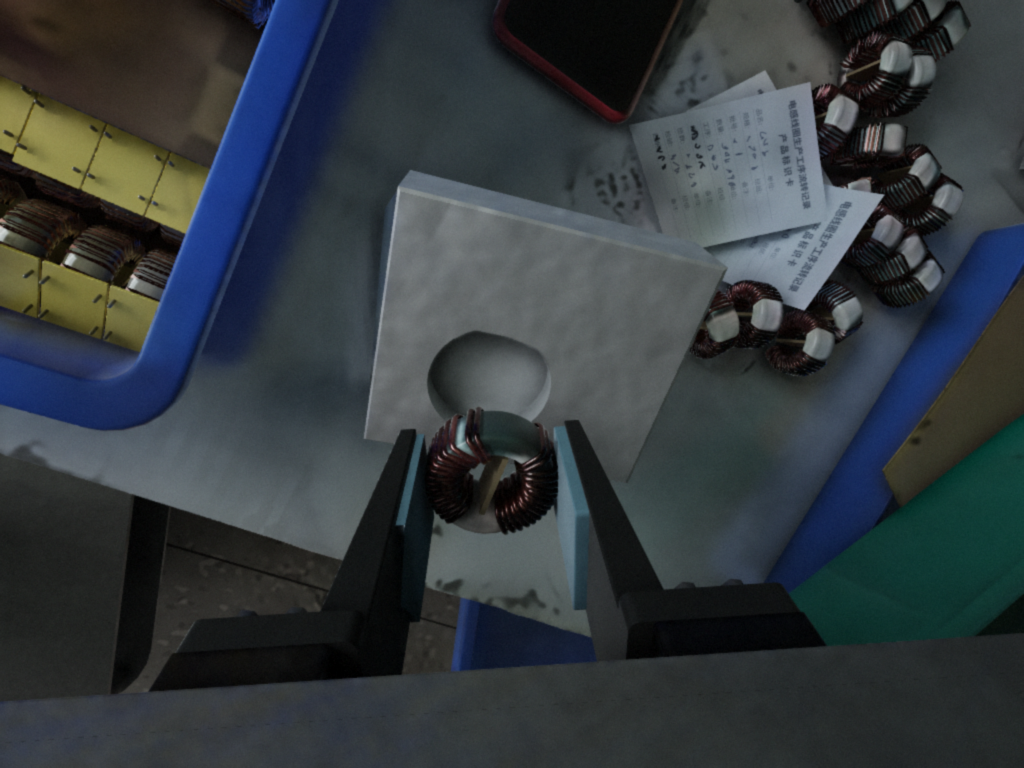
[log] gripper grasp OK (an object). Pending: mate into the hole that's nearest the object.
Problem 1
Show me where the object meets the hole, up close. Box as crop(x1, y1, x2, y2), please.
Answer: crop(410, 290, 650, 530)
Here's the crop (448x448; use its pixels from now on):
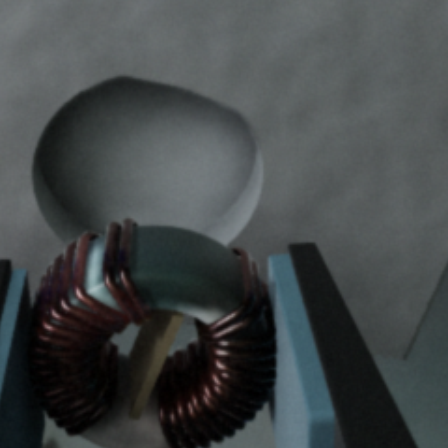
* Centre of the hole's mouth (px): (148, 178)
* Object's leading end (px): (152, 303)
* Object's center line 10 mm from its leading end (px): (153, 345)
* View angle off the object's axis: 39°
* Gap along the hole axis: 29.1 mm
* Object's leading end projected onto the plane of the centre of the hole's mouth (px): (150, 204)
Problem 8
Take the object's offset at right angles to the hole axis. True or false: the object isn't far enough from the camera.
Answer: False
